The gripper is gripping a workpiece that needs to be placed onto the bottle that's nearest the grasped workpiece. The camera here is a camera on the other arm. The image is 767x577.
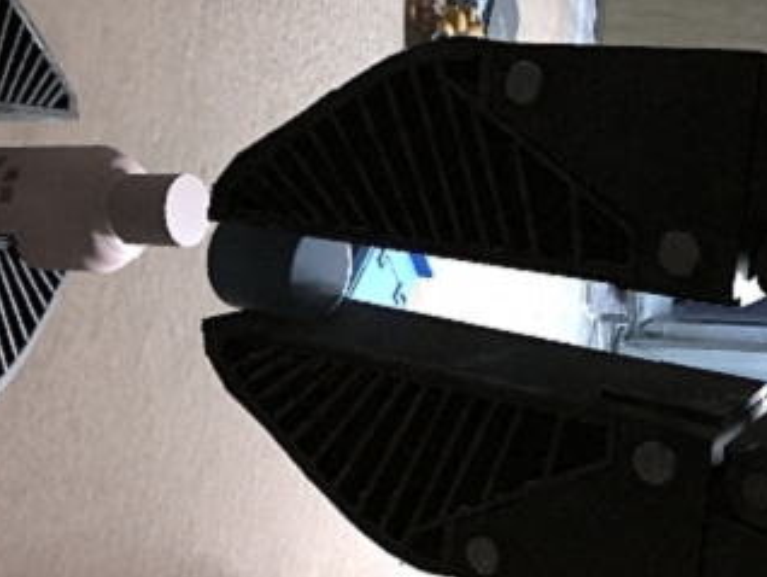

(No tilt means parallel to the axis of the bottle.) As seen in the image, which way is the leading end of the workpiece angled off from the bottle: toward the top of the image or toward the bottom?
top
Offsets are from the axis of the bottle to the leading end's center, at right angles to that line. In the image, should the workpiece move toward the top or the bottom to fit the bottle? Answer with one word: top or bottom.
top
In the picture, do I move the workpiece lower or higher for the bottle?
Move it higher in the picture.
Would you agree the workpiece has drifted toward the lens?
Yes
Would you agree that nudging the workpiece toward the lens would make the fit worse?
Yes
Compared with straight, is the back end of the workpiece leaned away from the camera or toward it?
Toward the camera
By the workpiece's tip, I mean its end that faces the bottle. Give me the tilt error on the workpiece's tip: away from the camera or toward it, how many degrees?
Away from the camera, 8°
